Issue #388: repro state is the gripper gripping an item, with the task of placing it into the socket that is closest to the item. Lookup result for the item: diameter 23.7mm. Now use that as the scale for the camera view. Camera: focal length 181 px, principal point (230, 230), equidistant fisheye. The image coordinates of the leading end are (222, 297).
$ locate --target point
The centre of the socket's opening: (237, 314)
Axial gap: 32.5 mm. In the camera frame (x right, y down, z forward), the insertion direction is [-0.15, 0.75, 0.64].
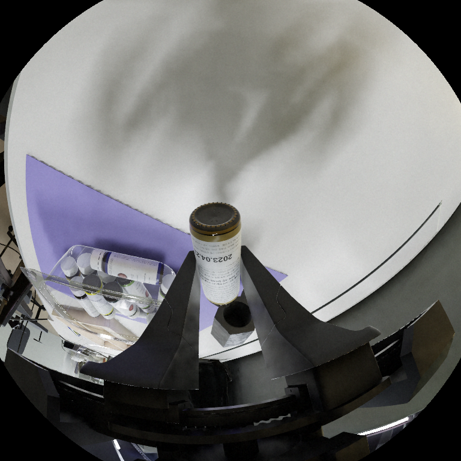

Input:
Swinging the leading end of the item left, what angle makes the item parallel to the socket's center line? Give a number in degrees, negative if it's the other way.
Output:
+10
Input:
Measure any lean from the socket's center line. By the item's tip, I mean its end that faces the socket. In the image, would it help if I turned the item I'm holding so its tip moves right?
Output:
No
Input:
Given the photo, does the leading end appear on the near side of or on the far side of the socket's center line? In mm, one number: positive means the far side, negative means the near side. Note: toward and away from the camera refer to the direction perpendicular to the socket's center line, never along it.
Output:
-7
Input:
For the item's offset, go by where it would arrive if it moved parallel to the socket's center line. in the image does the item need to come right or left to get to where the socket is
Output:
right
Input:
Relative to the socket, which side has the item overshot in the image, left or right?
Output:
Left
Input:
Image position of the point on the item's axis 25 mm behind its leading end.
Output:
(220, 276)
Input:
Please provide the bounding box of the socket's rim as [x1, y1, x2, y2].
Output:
[223, 301, 252, 327]
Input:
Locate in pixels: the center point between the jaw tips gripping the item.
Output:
(214, 254)
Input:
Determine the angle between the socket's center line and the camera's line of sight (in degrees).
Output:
26°
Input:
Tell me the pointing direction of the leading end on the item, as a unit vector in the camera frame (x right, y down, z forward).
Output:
[0.02, 0.78, 0.62]
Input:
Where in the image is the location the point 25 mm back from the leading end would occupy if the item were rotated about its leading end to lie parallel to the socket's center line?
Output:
(227, 277)
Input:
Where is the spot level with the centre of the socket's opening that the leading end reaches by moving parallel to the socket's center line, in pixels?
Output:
(217, 314)
